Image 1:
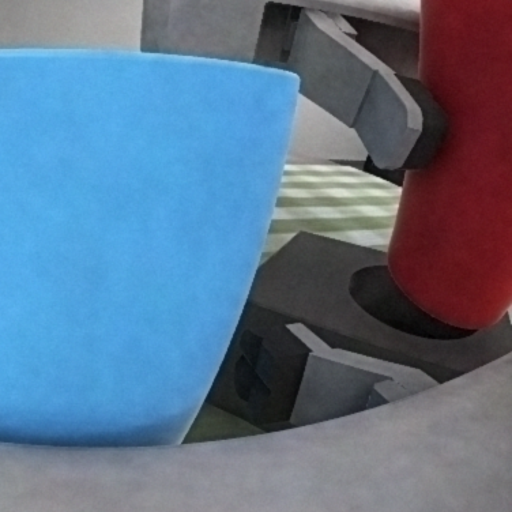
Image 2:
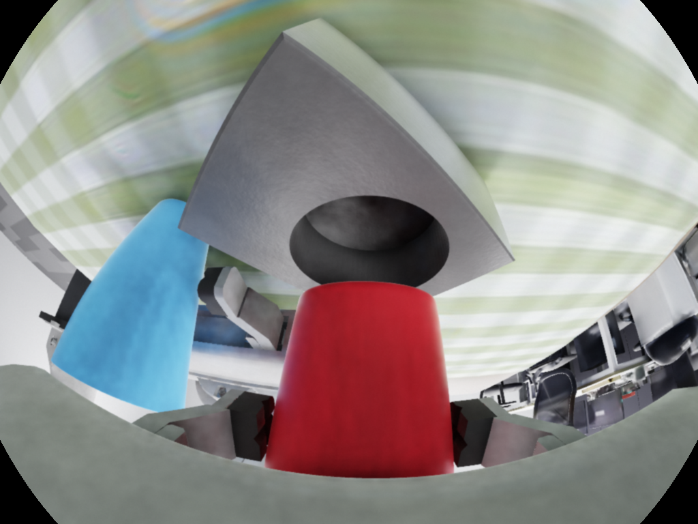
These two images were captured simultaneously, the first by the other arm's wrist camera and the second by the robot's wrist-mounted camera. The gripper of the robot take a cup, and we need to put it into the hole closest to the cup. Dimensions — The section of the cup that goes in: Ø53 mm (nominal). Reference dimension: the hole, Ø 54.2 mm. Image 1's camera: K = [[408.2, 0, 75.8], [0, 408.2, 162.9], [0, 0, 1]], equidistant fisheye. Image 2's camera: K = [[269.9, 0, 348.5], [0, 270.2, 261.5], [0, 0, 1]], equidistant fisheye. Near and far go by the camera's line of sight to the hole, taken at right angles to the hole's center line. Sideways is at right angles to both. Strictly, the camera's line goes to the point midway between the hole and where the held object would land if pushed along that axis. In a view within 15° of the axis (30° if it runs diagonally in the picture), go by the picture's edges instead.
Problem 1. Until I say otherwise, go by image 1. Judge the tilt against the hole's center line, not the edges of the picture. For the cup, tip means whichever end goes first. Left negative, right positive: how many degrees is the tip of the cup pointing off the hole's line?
-10°

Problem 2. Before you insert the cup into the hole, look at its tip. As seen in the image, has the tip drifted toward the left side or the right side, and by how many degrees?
The left side, 10 degrees

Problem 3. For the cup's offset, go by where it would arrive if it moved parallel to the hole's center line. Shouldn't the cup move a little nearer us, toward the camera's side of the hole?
No

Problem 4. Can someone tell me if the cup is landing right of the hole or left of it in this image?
It's landing right of it.

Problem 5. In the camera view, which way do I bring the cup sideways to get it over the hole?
To the left

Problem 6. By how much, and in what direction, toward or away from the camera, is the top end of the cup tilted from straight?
8° toward the camera
